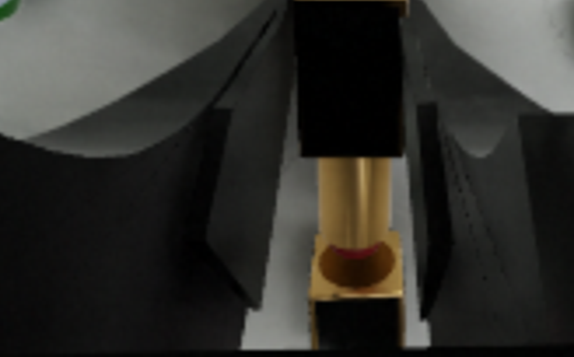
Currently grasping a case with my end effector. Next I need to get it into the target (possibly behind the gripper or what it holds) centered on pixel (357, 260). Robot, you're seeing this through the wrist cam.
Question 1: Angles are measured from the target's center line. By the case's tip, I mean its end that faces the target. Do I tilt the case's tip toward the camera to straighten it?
Yes.
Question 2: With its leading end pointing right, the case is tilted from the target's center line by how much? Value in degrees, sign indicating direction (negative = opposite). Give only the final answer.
-1
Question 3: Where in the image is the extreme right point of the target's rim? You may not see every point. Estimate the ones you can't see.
(395, 258)
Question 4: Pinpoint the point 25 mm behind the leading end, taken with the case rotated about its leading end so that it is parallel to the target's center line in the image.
(351, 152)
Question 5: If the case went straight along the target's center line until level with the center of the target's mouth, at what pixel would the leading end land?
(355, 269)
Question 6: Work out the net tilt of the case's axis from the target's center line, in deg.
3
